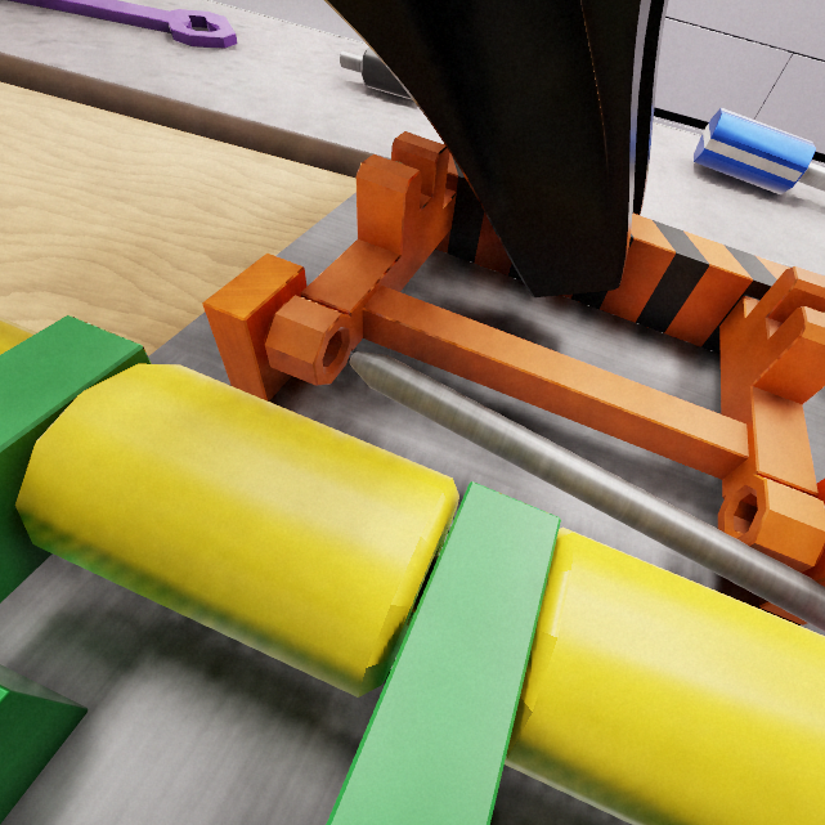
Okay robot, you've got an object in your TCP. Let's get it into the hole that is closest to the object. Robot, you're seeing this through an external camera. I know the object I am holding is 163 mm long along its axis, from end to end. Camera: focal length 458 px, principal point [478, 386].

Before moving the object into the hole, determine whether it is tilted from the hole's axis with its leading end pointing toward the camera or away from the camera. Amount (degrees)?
0°

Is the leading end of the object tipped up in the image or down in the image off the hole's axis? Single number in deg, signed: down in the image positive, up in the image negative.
-6

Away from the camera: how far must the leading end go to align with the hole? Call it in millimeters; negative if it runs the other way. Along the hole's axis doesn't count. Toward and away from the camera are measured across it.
4.4

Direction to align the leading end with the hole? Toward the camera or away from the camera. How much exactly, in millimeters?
Away, 4.4 mm

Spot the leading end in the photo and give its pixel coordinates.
[353, 357]

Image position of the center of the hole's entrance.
[336, 350]

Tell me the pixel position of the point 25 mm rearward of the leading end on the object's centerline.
[487, 429]

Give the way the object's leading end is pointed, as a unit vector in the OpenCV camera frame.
[-0.88, -0.46, 0.09]

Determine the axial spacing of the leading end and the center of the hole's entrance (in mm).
4.9 mm

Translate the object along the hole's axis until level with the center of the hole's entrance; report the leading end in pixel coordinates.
[326, 346]

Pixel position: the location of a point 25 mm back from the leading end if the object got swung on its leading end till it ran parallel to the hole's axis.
[494, 413]

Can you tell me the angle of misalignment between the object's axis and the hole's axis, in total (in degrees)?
6°
